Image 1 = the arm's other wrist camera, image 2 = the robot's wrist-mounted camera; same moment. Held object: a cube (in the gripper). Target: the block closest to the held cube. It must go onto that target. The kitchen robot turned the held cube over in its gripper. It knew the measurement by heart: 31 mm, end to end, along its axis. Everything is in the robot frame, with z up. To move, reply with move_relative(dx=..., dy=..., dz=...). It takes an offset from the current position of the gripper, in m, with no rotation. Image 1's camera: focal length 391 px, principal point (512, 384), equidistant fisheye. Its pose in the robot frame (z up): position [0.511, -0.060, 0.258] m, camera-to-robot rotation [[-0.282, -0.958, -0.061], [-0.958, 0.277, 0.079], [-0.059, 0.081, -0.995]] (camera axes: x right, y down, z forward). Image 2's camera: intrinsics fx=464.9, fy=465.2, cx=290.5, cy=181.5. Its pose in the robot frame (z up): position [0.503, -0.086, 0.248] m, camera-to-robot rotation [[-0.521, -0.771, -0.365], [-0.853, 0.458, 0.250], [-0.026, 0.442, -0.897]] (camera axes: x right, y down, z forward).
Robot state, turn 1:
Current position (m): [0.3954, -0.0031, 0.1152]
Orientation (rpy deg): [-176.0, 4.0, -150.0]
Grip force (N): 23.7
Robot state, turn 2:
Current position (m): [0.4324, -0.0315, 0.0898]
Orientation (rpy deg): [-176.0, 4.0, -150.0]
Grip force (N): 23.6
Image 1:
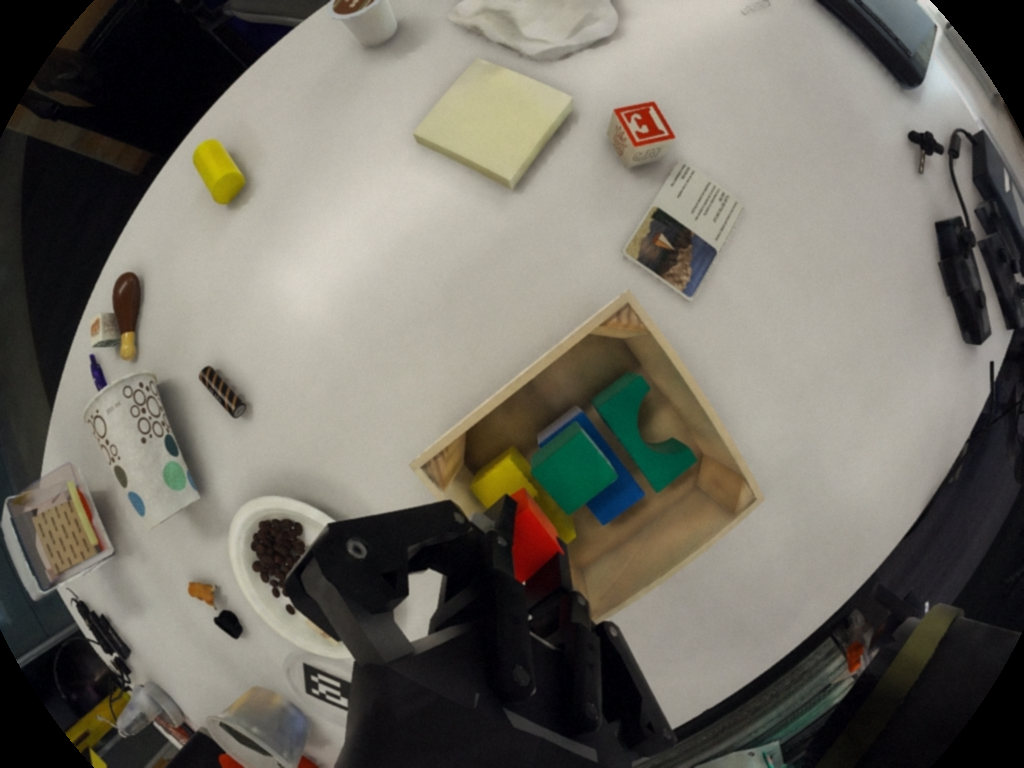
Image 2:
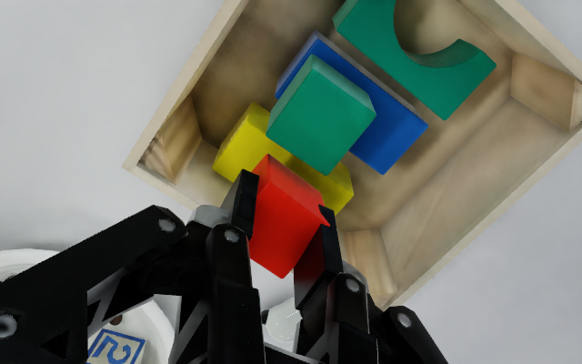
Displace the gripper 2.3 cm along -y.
move_relative(dx=0.0000, dy=-0.0230, dz=0.0000)
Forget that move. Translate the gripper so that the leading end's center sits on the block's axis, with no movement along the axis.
move_relative(dx=-0.0034, dy=-0.0020, dz=0.0000)
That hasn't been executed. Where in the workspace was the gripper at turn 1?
[0.3954, -0.0031, 0.1152]
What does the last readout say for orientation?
[-176.0, 4.0, -150.0]
